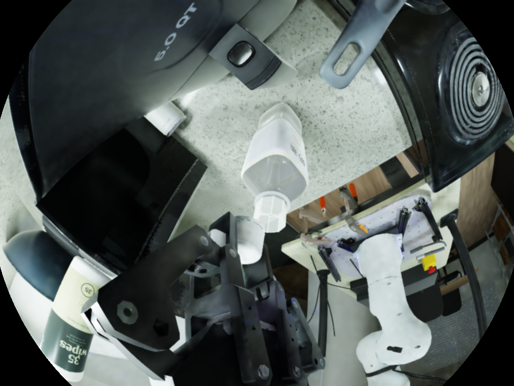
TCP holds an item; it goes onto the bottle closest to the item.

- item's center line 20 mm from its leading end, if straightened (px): x=239, y=252
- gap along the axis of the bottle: 9 mm
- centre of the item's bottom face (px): x=245, y=229
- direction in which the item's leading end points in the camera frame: [0.15, -0.63, 0.76]
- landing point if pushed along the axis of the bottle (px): x=247, y=220
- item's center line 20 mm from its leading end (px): x=239, y=251
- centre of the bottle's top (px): x=269, y=223
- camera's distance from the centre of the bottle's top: 14.6 cm
